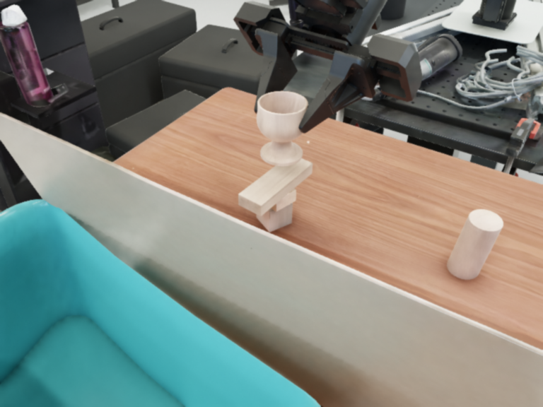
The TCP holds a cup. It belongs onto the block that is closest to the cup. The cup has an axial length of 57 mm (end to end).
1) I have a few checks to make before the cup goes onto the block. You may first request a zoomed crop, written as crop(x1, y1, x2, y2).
crop(150, 50, 350, 250)
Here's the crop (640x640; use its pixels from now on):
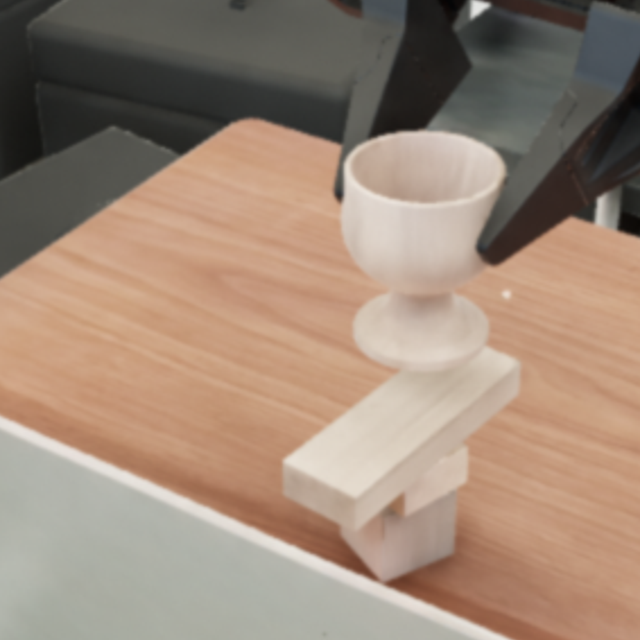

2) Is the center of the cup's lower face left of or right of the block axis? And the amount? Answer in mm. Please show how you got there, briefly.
Leading end at [420, 334], block at [406, 408]
Gap along the axis ≈ 31.7 mm
Pushed straight on, it lands at [419, 417]
Its miss has a component of 13.3 px right
Scale that way ≈ 3.12 px/mm
Offset = 13.3 / 3.12 = 4.3 mm
Answer: right, 4.3 mm

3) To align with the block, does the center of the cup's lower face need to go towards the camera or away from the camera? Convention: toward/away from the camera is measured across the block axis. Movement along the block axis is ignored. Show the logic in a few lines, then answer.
Leading end at [420, 334], block at [406, 408]
Gap along the axis ≈ 31.7 mm
Pushed straight on, it lands at [419, 417]
Its miss has a component of 8.3 px towards the camera
Scale that way ≈ 1.88 px/mm
Offset = 8.3 / 1.88 = 4.4 mm
Answer: away

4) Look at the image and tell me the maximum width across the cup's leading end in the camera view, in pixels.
134 px

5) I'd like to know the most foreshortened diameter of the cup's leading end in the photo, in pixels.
73 px

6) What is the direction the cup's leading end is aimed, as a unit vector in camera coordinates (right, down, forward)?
[-0.01, 0.78, 0.62]

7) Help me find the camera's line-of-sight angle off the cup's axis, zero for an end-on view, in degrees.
57°

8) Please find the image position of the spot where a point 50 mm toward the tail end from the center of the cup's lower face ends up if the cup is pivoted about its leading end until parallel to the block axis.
[424, 191]
